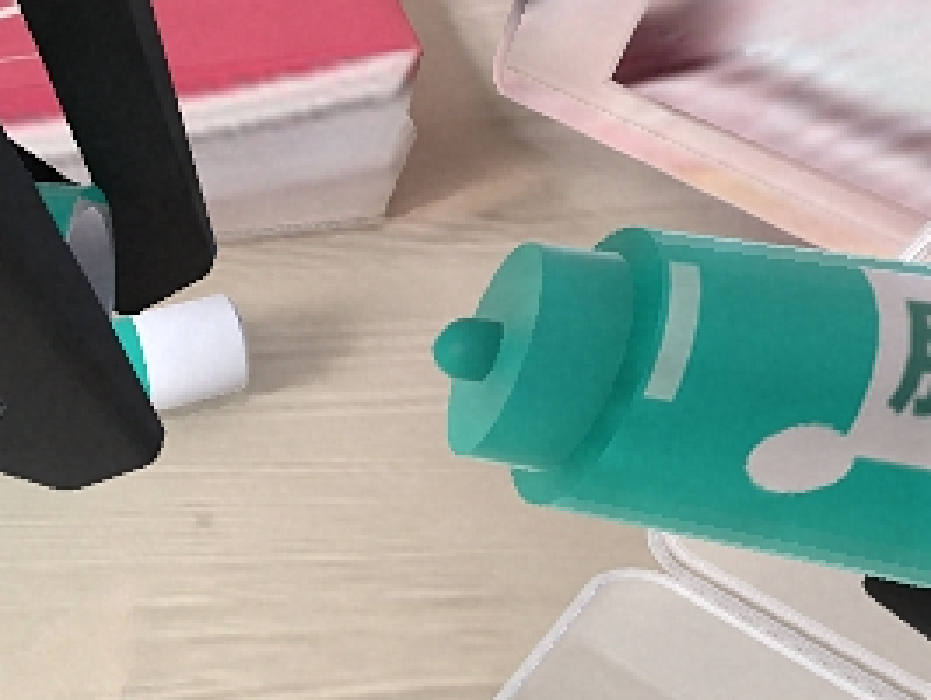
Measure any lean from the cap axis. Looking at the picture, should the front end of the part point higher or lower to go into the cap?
lower

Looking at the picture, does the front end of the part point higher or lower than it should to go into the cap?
higher

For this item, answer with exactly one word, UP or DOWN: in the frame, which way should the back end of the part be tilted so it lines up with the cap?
UP

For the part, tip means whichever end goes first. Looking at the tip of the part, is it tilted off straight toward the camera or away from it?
Toward

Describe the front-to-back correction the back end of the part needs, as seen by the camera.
Leaning toward the camera

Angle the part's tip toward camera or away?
away

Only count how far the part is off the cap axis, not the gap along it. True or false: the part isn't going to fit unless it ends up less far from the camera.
True
